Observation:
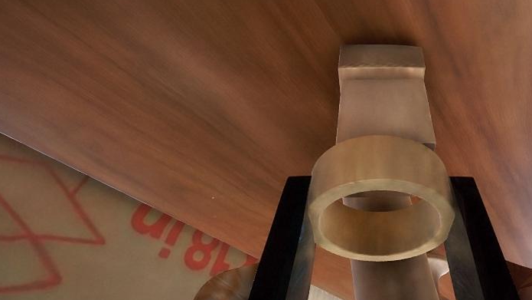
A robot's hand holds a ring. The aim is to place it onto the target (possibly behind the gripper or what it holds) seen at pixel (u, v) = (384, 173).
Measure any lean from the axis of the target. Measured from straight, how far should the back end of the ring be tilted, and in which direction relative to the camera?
4°, away from the camera
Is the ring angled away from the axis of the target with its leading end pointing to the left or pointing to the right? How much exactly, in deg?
0°
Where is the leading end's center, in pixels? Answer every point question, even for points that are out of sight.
(378, 180)
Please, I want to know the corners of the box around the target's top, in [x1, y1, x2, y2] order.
[334, 143, 436, 198]
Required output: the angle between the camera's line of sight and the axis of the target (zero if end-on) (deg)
56°
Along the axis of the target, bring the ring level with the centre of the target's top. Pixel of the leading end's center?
(378, 174)
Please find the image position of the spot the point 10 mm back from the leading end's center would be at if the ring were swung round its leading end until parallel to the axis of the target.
(379, 211)
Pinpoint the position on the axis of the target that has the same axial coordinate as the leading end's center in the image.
(385, 180)
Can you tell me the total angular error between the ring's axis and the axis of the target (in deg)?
4°
